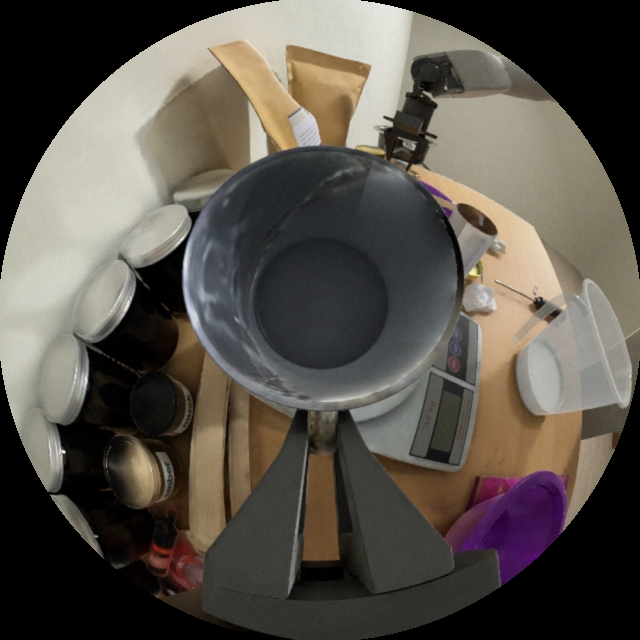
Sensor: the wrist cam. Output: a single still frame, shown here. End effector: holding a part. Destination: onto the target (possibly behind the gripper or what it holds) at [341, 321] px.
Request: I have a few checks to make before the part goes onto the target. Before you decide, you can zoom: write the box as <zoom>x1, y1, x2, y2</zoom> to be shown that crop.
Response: <zoom>110, 140, 500, 530</zoom>
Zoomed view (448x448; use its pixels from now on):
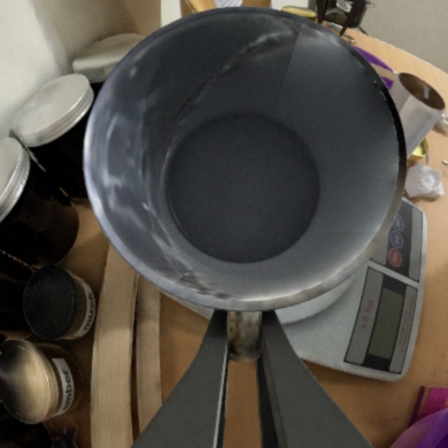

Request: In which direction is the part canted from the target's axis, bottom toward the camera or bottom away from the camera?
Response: away

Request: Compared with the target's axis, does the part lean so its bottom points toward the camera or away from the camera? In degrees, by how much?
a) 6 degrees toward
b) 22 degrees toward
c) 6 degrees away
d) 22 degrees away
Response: d
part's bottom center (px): (242, 185)
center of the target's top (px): (265, 208)
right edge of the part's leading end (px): (313, 198)
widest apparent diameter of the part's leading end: 144 px
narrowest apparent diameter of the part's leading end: 140 px
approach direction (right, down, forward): [-0.04, 0.48, 0.88]
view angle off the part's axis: 11 degrees
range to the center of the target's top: 17.6 cm
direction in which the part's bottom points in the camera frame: [-0.01, 0.11, 0.99]
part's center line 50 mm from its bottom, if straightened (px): (247, 122)
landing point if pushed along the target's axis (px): (240, 206)
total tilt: 22 degrees
